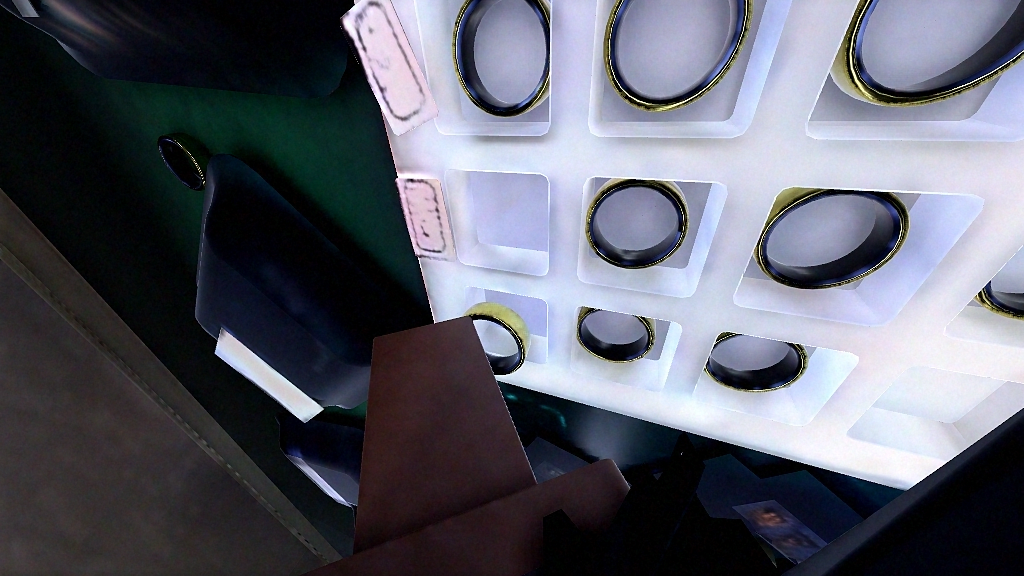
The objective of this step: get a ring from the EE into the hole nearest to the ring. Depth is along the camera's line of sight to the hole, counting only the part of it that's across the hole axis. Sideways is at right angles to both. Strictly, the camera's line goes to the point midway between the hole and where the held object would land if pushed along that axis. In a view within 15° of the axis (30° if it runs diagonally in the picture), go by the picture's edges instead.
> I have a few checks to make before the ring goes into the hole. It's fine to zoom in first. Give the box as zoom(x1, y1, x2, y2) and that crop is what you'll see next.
zoom(400, 230, 570, 400)
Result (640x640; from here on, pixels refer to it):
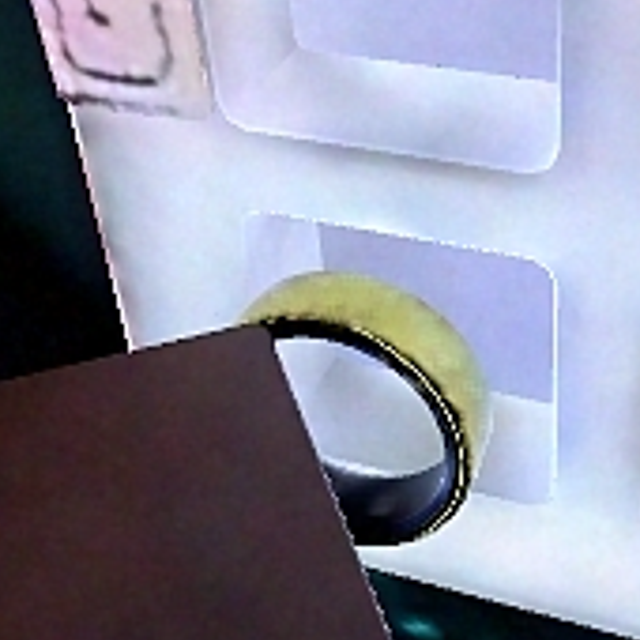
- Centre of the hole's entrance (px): [400, 363]
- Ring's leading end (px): [360, 385]
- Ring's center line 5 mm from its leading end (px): [339, 422]
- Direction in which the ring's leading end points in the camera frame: [0.30, -0.49, 0.82]
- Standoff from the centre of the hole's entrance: 4.3 mm
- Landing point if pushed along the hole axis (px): [379, 353]
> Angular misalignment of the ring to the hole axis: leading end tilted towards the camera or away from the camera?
Away
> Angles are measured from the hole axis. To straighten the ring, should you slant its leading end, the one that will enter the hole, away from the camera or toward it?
toward
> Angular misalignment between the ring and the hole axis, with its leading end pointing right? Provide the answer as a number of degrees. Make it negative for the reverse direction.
-1
